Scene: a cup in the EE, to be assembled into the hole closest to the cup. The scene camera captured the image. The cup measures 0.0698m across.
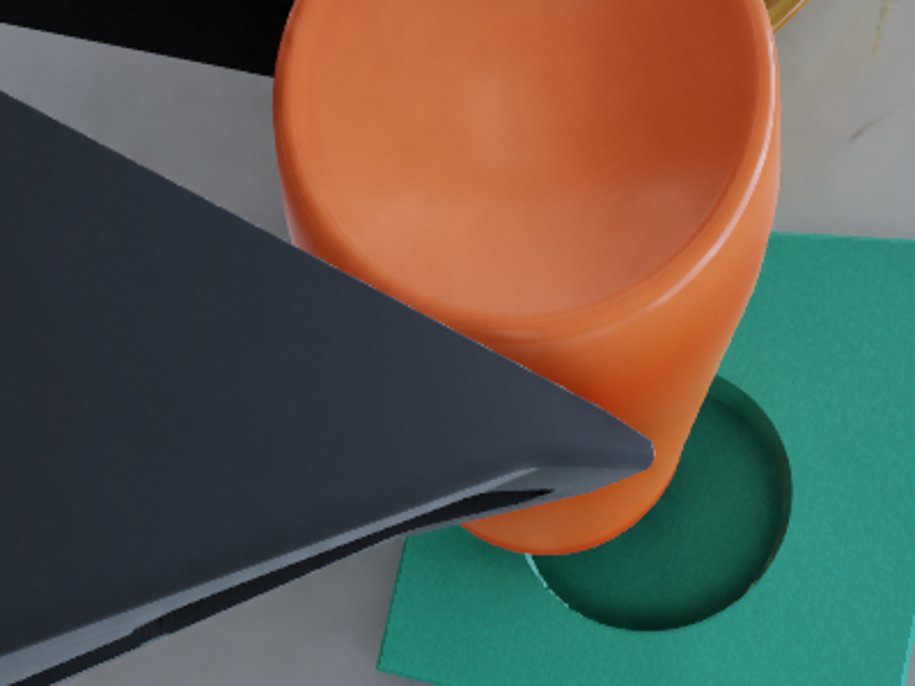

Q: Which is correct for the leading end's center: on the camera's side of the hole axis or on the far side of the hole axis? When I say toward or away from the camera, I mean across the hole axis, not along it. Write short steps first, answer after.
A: Leading end at (546, 418), hole at (646, 494)
Gap along the axis ≈ 8.0 mm
Pushed straight in, it lands at (552, 431)
Its miss has a component of 88.0 px away from the camera
Scale that way ≈ 3.66 px/mm
Offset = 88.0 / 3.66 = 24.0 mm
Final answer: far side
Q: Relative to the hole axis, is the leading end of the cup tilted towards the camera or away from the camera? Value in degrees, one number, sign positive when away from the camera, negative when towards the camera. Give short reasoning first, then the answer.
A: If it were straight, the cup would be seen about 26° from end-on
It's seen about 20° from end-on
Its tail end leans 26 - 20 = 6° towards the camera, so its leading end points away from the camera
Final answer: 6
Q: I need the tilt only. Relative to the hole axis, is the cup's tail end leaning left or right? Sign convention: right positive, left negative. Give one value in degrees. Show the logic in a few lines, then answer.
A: Leading end at (546, 418)
50 mm back along its center line: (538, 307)
If it were straight, that would be at (491, 289)
The difference has a component of 41.2 px right
At about 6.18 px/mm, that's 41.2 / 6.18 = 6.7 mm
Its tail end leans asin(6.7 / 50) = 8° that way, so its leading end points left
Final answer: 8
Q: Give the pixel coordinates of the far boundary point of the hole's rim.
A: (612, 369)
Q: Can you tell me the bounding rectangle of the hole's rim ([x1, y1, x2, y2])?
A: [513, 362, 791, 631]
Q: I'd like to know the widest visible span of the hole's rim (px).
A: 281 px
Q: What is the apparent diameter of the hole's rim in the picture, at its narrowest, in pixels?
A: 265 px
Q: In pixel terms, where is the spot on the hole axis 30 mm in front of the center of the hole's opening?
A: (646, 452)
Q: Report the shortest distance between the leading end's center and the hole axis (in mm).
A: 31.0 mm
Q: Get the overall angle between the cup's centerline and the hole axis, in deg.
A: 10°
